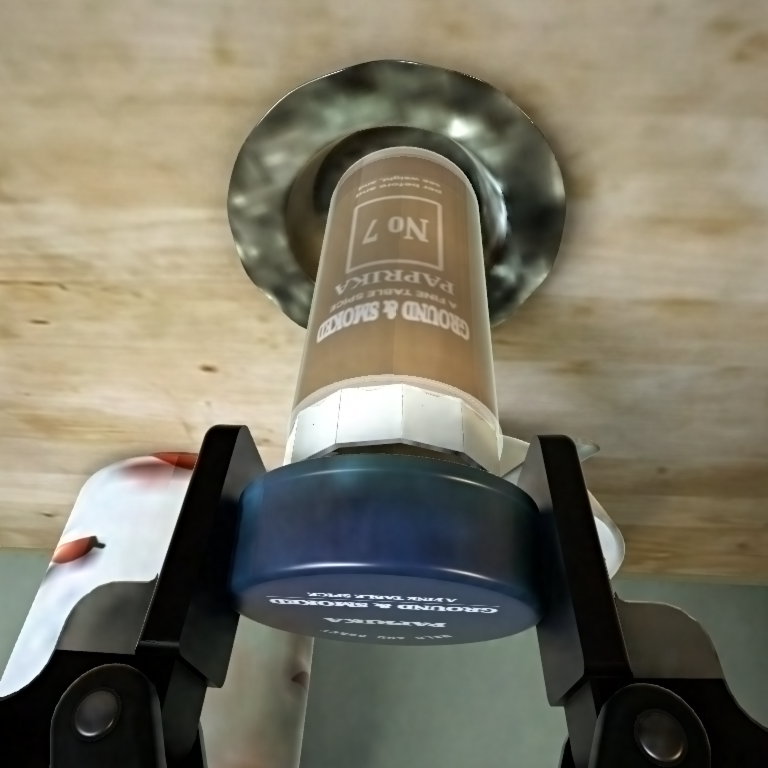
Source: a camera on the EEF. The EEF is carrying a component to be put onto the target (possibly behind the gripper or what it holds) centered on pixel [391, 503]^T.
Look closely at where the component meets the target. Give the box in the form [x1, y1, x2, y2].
[190, 190, 640, 640]
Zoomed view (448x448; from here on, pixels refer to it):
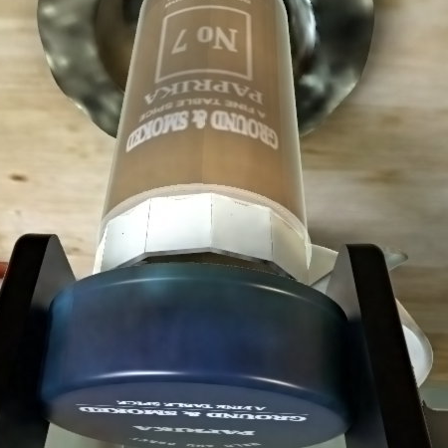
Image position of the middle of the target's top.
[200, 312]
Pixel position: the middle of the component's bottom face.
[197, 328]
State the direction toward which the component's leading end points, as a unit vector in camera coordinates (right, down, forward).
[0.05, -0.83, 0.55]
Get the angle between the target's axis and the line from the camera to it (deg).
61
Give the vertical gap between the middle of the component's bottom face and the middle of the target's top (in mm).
10.4
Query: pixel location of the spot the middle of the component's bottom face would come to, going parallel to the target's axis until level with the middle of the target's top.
[199, 278]
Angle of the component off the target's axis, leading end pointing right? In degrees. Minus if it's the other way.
0
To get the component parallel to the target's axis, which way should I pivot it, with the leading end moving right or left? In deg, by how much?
0°
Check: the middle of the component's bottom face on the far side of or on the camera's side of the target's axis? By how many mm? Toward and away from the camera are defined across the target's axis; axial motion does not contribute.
12.7 mm to the camera's side
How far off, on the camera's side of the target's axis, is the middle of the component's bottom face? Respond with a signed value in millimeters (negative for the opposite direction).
12.7
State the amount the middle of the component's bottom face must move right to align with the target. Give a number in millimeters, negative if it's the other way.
0.4
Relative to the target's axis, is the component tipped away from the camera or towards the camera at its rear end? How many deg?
7° away
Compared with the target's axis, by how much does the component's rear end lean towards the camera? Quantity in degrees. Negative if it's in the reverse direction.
-7
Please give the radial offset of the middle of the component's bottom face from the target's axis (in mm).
12.7
